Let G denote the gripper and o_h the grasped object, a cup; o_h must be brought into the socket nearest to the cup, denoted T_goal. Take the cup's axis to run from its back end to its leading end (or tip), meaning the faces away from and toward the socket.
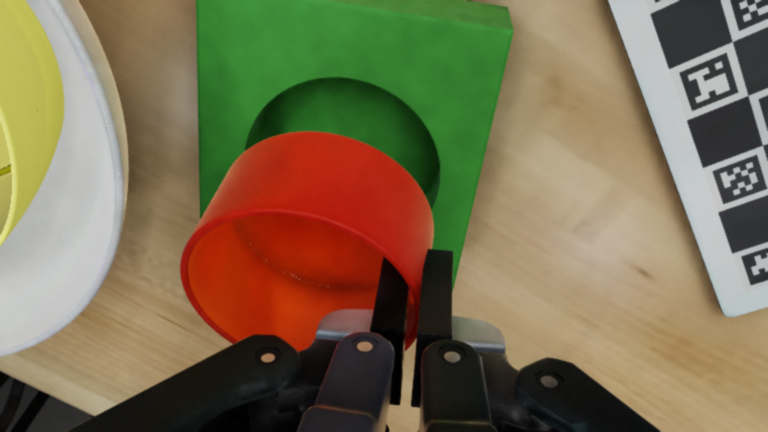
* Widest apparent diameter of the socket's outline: 198 px
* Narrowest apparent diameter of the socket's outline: 174 px
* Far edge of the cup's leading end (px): [305, 276]
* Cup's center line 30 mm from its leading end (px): [303, 292]
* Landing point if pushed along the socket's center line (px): [346, 167]

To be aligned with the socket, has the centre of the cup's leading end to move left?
Yes
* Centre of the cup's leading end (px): [329, 214]
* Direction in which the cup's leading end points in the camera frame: [0.16, -0.67, 0.72]
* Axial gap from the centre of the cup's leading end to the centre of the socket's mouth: 31.4 mm
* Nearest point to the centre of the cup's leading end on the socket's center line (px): [323, 220]
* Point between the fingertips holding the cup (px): [417, 280]

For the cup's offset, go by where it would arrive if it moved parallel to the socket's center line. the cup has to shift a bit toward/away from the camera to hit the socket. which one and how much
away, 2.8 mm

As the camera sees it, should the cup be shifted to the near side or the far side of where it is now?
the far side
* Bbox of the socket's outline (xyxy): [244, 78, 439, 255]

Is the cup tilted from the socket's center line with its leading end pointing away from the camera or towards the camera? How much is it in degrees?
Towards, 13°
